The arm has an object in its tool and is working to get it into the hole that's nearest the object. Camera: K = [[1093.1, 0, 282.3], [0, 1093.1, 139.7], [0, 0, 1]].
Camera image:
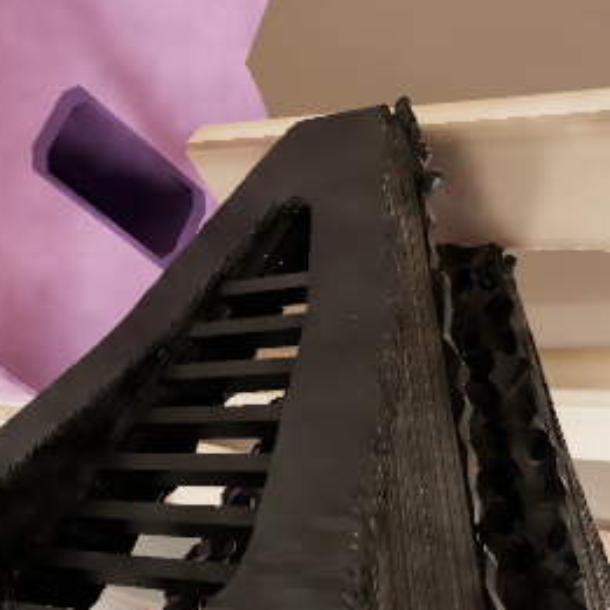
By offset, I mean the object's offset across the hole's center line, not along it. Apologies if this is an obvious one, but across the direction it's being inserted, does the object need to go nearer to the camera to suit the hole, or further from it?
nearer
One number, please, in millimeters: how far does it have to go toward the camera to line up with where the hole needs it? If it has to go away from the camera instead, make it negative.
+11.2 mm
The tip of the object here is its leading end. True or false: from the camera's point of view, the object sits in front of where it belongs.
False
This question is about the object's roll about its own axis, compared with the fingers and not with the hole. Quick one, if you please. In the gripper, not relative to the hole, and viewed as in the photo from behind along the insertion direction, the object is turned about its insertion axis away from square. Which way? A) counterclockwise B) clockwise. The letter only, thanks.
B
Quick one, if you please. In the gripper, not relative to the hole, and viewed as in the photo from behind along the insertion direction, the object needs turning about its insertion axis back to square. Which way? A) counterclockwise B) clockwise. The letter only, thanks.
A
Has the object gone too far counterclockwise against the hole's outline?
No
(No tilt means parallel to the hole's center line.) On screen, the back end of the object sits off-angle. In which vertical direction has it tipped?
Down
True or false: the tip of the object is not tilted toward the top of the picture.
False
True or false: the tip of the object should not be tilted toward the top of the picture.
True
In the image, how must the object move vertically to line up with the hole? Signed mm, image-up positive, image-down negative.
+2.5 mm
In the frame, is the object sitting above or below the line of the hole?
Below
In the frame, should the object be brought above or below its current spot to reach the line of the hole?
Above
